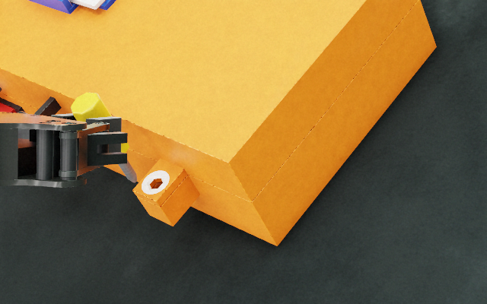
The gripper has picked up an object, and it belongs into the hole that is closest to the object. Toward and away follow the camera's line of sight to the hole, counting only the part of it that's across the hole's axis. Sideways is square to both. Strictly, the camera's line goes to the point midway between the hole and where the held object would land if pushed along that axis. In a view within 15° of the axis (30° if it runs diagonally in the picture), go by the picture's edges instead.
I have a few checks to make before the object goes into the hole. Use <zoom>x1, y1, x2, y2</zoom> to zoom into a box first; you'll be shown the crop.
<zoom>100, 130, 200, 230</zoom>
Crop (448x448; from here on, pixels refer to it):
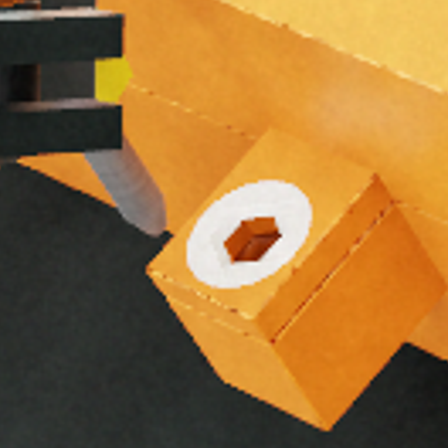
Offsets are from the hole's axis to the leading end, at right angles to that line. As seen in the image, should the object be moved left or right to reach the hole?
Right
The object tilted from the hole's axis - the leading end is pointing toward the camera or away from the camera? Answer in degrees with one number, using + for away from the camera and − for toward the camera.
-1
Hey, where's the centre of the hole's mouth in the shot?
(248, 234)
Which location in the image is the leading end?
(158, 229)
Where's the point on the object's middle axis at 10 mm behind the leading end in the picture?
(120, 169)
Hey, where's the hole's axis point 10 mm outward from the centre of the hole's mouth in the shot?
(210, 177)
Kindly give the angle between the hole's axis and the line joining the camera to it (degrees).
48°
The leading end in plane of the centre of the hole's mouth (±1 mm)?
No
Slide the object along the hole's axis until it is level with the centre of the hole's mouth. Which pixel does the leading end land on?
(185, 268)
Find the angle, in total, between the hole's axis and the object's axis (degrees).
2°
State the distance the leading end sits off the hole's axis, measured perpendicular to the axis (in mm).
8 mm
